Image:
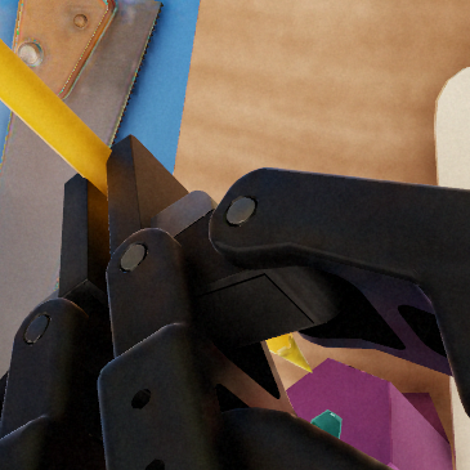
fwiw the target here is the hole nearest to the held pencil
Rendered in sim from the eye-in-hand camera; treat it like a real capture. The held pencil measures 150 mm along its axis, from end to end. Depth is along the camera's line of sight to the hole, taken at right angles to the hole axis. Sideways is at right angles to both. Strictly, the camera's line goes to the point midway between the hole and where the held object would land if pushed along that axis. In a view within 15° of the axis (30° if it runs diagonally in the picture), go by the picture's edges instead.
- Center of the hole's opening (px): [325, 429]
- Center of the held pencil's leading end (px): [311, 372]
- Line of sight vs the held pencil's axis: 42 deg
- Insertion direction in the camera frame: [0.56, 0.61, 0.56]
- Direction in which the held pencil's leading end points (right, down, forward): [0.57, 0.63, 0.53]
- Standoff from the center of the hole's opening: 15.8 mm
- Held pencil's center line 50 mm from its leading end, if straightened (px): [207, 274]
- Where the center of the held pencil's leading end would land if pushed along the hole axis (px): [338, 396]
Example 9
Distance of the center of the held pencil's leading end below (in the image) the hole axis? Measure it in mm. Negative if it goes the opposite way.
-9.4
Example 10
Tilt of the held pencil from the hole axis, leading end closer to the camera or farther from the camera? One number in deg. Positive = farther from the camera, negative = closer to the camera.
-2
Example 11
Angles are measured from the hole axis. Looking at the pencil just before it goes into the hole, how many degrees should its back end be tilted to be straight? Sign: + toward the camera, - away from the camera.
+2°
